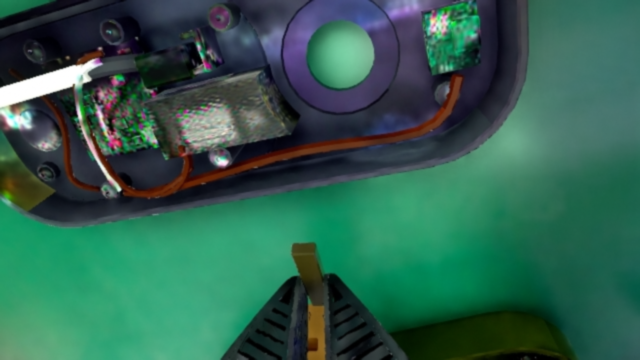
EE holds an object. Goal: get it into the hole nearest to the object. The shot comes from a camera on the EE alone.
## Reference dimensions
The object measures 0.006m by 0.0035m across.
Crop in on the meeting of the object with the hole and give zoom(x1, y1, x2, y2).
zoom(220, 200, 380, 360)
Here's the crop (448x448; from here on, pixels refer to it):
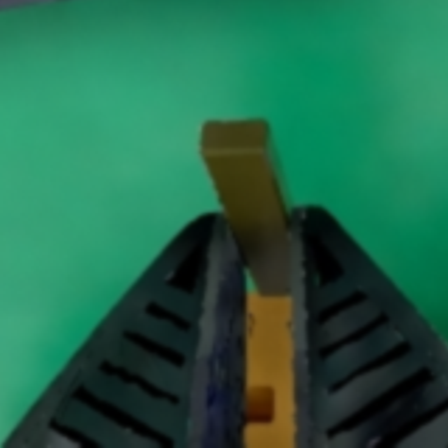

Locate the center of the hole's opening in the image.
[246, 404]

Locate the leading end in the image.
[286, 282]

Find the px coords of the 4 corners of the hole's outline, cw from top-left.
[219, 385], [274, 385], [273, 423], [217, 423]

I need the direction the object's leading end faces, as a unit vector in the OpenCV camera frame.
[0.16, 0.65, 0.74]

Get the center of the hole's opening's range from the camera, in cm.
14.4 cm

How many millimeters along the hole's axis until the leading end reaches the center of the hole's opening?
Unclear from nearly end-on: roughly 19 to 34 mm. A look from the side would help.

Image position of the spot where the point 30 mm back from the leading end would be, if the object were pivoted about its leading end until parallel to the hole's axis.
[244, 174]

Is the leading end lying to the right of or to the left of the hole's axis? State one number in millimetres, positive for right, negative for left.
8

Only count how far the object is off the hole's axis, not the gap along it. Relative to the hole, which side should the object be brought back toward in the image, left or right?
Left

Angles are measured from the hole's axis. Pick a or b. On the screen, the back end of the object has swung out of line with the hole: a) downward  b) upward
b

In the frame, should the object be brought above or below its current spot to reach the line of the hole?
Below

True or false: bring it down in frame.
True

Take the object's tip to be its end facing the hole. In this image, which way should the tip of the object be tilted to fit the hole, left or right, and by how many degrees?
Left, 2 degrees

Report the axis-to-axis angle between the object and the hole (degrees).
8°
